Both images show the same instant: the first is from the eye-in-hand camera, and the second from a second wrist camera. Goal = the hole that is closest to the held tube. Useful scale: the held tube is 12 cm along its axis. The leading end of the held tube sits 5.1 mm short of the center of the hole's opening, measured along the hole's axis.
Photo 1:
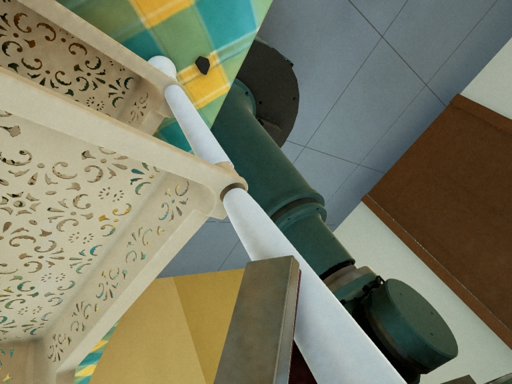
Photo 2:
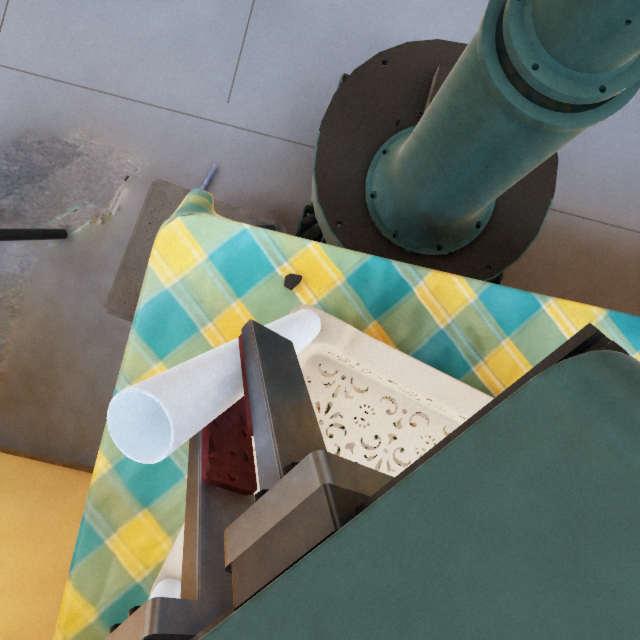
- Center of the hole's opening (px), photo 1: (232, 193)
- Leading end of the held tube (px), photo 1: (235, 199)
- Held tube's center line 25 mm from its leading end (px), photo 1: (250, 221)
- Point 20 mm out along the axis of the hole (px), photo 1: (247, 217)
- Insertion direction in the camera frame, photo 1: [-0.45, -0.66, 0.60]
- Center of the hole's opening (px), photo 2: (305, 324)
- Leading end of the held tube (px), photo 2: (306, 324)
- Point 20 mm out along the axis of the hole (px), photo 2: (305, 324)
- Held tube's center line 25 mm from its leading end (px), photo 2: (289, 335)
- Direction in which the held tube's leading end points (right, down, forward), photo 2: [0.28, -0.18, 0.94]
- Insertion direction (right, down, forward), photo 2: [-0.04, 0.02, 1.00]
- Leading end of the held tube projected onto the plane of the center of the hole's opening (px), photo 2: (306, 324)
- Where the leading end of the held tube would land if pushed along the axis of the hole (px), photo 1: (232, 194)
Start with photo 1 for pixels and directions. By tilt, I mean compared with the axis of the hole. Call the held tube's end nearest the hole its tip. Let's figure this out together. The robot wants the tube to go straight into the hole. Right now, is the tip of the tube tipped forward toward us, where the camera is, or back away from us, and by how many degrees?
Back away from us, 21 degrees.
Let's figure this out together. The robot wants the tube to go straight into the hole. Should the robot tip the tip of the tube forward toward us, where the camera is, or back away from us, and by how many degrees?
Forward toward us, 21 degrees.
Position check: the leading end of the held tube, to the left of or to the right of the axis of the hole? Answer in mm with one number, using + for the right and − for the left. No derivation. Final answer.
0
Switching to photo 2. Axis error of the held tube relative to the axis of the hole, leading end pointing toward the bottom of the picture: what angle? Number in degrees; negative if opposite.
-11
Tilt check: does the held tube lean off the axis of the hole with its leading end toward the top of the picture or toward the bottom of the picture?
Up
